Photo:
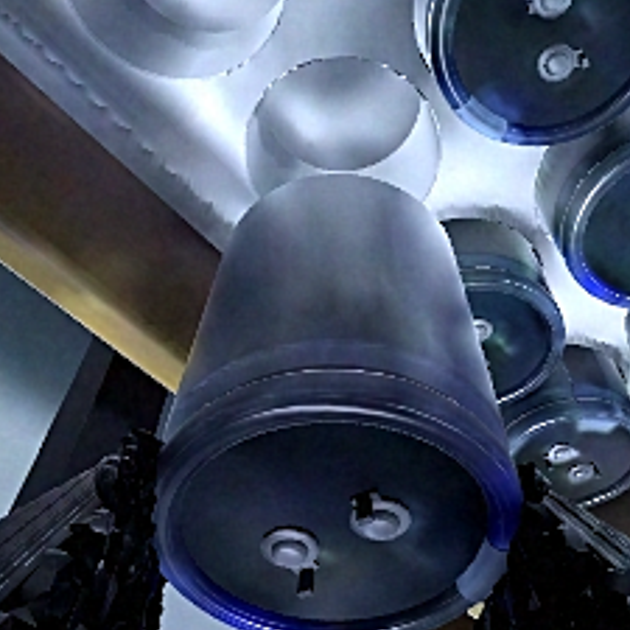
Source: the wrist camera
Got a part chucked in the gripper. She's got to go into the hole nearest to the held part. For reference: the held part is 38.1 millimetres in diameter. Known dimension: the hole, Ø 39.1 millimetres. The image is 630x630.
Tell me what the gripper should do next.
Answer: Tilt the part's back end 4 deg away from the viewer, pivoting on its leading end. Shift the part 1 mm to the right and 7 mm toward the viewer. Then slide it straight in.
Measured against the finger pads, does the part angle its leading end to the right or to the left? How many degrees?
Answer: 0 deg
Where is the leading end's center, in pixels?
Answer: (339, 278)
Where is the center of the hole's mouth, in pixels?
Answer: (342, 156)
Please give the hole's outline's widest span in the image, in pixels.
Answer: 196 px
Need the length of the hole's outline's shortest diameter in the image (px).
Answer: 180 px
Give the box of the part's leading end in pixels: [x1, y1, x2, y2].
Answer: [223, 170, 454, 369]
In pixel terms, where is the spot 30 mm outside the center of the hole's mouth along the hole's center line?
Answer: (343, 233)
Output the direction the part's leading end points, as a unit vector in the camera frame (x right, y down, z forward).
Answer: [0.00, -0.51, 0.86]
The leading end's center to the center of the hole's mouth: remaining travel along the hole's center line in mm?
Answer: 33 mm
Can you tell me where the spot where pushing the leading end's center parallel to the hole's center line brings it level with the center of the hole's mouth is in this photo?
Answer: (339, 186)
